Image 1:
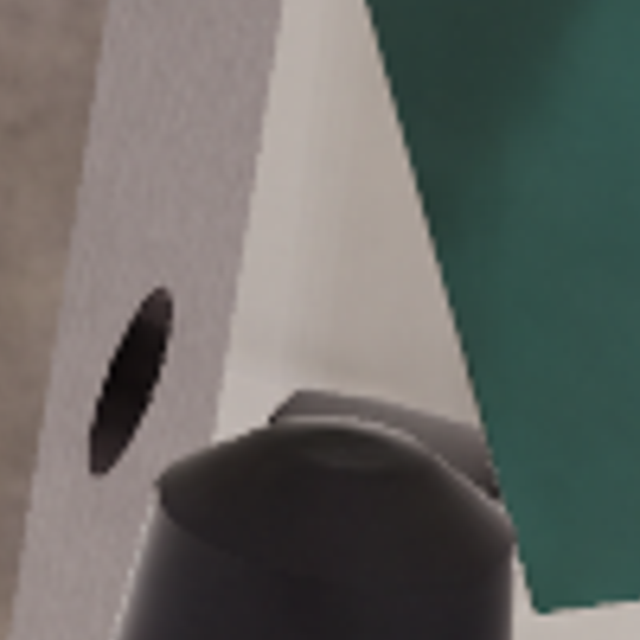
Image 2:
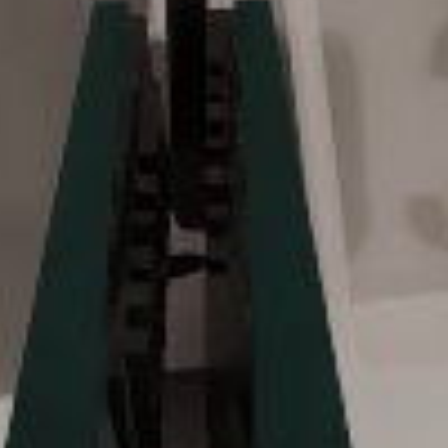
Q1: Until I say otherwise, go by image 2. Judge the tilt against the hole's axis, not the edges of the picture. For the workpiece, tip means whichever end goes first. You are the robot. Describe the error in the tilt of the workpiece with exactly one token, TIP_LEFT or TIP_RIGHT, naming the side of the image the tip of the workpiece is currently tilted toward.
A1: TIP_LEFT
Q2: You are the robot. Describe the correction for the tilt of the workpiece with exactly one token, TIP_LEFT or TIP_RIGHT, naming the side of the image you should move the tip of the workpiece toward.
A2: TIP_RIGHT
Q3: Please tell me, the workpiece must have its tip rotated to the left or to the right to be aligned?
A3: To the right.
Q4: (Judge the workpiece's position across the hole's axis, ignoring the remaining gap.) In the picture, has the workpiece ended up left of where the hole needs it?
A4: No
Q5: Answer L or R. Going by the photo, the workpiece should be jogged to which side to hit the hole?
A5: L
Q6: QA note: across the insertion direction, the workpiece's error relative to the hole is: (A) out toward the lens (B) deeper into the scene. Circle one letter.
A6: A
